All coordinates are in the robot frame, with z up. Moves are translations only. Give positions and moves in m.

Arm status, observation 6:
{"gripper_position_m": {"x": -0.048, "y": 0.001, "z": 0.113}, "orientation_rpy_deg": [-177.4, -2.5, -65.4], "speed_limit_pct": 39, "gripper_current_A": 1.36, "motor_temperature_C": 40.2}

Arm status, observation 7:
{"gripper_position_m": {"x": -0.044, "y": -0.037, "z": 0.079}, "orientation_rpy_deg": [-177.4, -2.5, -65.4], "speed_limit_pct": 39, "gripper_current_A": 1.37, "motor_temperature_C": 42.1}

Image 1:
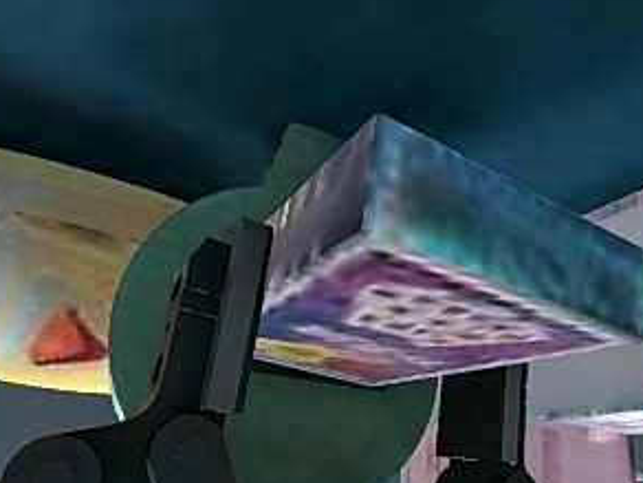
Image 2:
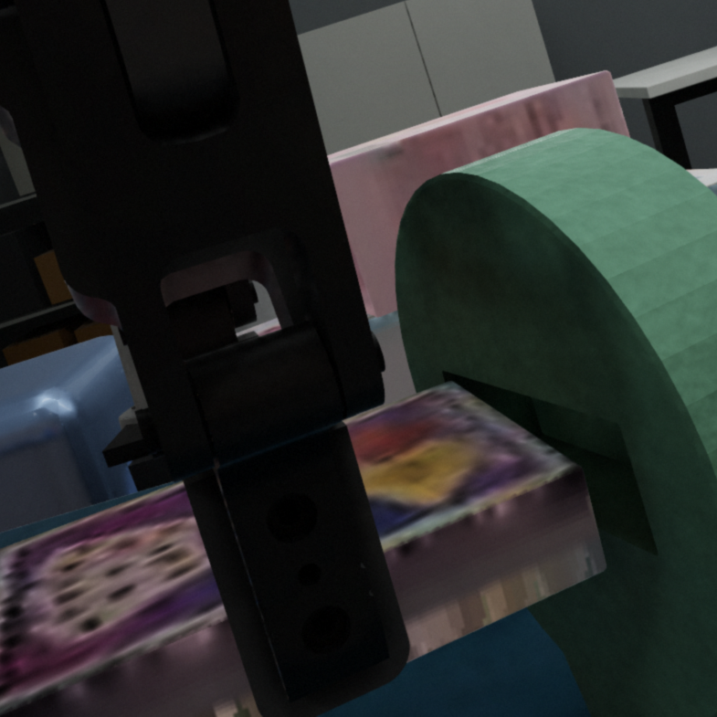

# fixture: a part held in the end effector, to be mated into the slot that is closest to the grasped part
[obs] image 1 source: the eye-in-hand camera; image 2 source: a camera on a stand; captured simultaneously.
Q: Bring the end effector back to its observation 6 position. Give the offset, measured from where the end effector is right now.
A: {"x": -0.004, "y": 0.038, "z": 0.034}
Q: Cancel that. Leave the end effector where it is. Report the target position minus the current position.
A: {"x": 0.000, "y": 0.000, "z": 0.000}
